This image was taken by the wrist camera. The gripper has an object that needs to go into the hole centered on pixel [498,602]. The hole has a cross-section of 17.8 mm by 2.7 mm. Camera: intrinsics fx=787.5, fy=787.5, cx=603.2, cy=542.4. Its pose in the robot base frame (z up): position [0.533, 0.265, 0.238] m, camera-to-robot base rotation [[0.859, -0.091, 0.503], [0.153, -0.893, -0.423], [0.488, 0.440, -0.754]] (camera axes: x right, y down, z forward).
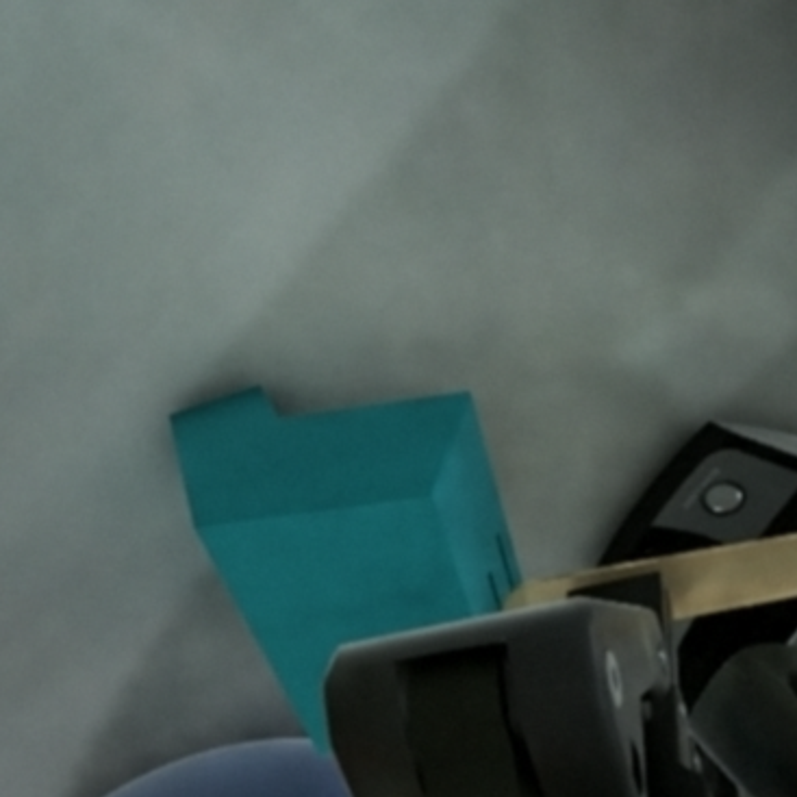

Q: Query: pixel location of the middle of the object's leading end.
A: [502, 619]

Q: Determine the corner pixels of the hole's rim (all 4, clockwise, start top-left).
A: [489, 569], [507, 626], [505, 633], [488, 576]

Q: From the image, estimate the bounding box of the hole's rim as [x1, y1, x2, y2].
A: [488, 569, 507, 633]

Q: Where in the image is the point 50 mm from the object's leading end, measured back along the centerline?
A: [716, 581]

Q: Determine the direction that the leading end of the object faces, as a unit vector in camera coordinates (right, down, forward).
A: [-0.98, 0.18, 0.04]

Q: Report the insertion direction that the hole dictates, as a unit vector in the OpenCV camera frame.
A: [-0.99, 0.12, 0.10]

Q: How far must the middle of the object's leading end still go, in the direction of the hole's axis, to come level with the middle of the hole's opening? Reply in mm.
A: 2 mm

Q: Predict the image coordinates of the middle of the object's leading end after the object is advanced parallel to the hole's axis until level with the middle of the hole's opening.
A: [494, 620]

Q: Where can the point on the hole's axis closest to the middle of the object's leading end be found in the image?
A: [505, 601]

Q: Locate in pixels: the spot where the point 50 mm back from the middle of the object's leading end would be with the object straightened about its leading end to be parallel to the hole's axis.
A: [719, 594]

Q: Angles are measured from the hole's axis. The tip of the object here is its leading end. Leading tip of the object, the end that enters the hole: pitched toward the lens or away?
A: Toward the lens

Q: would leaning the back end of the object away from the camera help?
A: no

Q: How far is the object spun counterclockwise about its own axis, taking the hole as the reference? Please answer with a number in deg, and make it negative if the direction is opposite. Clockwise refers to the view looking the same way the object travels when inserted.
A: -5

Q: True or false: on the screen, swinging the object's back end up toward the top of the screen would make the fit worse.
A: True

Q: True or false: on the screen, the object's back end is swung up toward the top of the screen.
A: True

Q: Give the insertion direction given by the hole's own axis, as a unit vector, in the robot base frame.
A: [-0.81, -0.30, -0.50]

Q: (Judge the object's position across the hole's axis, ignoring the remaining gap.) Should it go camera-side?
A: No.

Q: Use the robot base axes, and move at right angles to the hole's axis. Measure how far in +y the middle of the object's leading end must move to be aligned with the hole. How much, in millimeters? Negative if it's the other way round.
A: 1

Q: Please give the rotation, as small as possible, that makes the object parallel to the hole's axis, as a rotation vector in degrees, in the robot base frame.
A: [2, -4, -1]

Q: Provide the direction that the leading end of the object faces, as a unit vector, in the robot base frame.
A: [-0.84, -0.32, -0.43]
